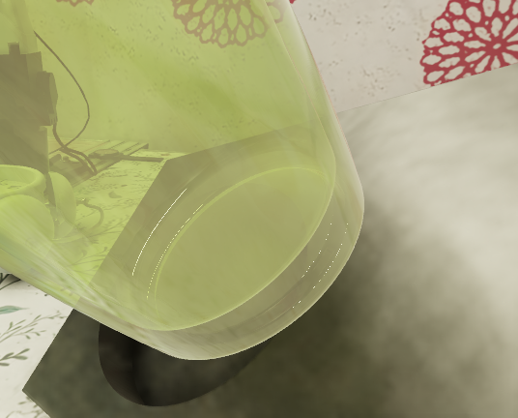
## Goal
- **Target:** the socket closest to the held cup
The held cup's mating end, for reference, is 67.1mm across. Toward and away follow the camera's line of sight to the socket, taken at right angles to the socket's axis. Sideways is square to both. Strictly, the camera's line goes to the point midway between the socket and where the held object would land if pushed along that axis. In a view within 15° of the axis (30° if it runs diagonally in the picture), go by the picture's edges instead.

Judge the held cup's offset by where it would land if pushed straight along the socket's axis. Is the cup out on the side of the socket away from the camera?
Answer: No
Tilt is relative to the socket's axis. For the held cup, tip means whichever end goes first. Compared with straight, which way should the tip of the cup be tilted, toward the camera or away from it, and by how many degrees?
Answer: Away from the camera, 4°
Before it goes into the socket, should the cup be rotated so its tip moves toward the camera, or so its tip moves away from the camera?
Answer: It should be rotated so its tip moves away from the camera.
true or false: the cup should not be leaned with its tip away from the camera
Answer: false
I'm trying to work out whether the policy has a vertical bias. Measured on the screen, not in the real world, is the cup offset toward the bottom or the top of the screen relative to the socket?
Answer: Top
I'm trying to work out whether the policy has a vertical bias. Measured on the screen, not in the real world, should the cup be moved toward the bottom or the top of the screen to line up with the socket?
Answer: Bottom
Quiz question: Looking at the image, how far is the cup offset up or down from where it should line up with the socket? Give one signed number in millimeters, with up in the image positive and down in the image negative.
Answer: +14.8 mm
